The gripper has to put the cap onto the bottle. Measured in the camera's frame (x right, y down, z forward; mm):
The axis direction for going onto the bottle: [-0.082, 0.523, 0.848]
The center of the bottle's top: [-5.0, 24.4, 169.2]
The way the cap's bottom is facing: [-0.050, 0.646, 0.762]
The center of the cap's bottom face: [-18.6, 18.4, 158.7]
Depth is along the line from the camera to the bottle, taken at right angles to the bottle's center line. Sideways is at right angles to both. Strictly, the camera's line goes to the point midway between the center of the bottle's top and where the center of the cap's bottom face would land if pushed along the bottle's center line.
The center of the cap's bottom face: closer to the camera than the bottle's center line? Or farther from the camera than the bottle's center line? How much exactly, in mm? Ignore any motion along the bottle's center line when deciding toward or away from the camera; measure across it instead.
Closer, 0.6 mm
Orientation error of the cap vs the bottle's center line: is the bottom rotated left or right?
Right
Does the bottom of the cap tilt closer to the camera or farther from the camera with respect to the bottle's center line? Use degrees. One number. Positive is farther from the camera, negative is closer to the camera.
-9
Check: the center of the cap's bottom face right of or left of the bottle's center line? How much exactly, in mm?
Left, 14.5 mm
